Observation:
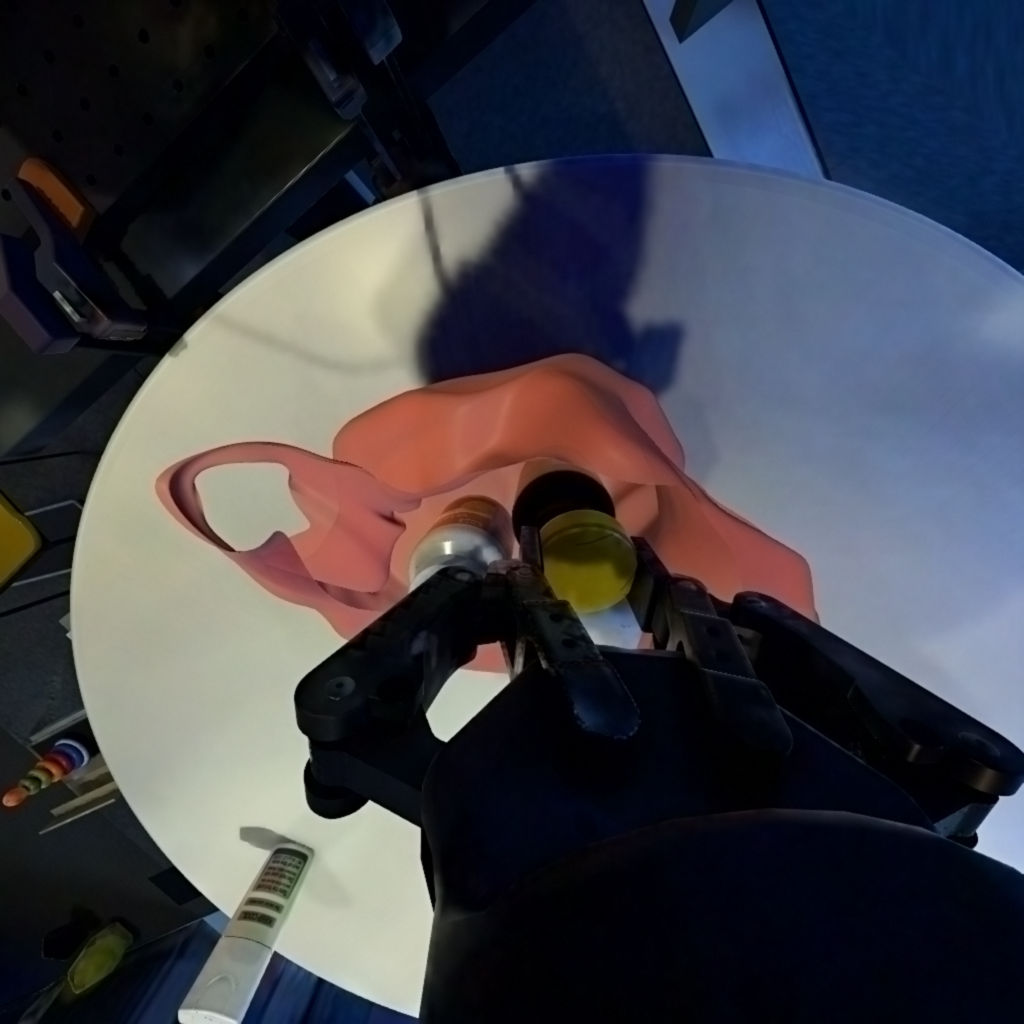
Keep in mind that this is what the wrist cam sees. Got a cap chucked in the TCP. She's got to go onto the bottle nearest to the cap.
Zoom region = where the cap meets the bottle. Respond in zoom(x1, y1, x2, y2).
zoom(500, 440, 680, 620)
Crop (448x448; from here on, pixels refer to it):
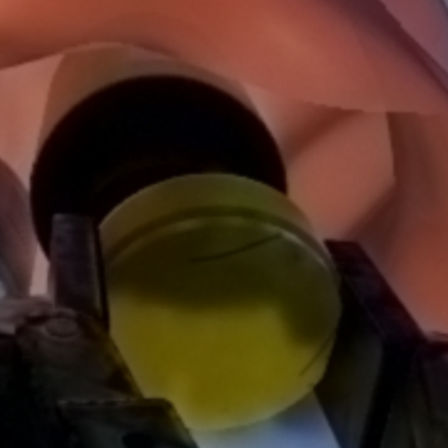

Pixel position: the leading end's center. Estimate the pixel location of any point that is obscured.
(201, 280)

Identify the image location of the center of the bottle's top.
(165, 254)

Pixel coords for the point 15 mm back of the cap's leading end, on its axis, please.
(214, 336)

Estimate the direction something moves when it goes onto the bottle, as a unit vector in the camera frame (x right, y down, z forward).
[0.07, -0.32, 0.95]

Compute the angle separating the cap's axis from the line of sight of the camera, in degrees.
35°

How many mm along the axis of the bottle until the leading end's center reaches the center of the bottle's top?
4.8 mm

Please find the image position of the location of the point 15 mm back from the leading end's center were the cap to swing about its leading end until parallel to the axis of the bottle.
(211, 321)

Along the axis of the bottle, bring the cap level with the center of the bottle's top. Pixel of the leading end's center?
(199, 268)

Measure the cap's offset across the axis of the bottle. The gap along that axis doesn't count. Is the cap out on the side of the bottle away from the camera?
Yes

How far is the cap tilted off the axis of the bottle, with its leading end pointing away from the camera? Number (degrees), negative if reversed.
-11

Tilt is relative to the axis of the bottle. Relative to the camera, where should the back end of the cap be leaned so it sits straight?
Toward the camera

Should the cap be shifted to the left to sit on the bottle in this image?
Yes

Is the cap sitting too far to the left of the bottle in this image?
No
